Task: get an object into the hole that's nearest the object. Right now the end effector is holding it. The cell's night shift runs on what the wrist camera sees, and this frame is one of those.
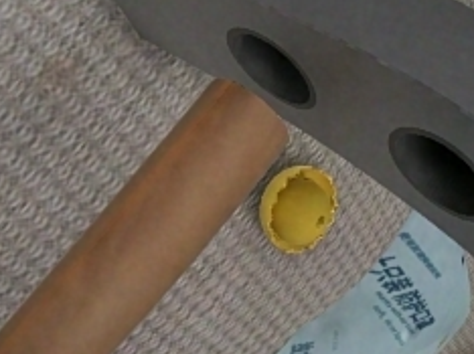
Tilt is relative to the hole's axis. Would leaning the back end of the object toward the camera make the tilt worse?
Yes
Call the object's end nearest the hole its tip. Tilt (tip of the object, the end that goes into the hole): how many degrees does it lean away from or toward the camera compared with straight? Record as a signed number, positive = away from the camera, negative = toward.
2°
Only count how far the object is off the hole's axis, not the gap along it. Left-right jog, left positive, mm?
3 mm
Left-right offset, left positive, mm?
-3 mm
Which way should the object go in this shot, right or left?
It should go left.
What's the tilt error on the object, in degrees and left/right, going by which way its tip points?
2° left
